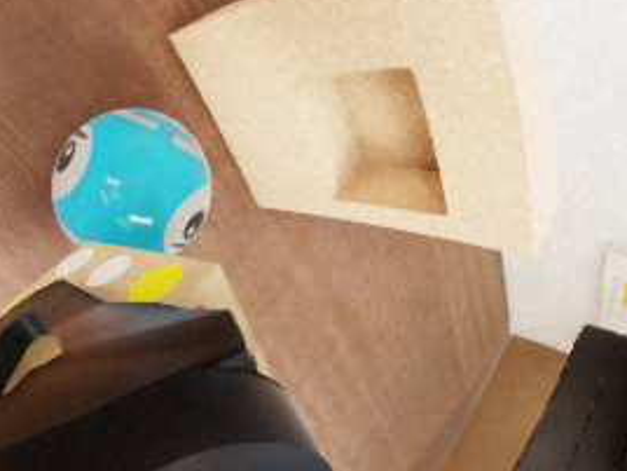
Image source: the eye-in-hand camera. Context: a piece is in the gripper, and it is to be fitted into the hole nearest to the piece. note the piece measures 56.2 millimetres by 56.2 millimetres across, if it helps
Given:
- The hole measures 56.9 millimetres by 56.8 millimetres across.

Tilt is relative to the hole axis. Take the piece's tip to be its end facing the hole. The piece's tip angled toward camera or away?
away
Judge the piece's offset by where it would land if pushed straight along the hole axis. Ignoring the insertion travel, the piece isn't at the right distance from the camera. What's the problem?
It's too close to the camera.
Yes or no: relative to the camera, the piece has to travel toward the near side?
No
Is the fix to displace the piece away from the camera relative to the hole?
Yes
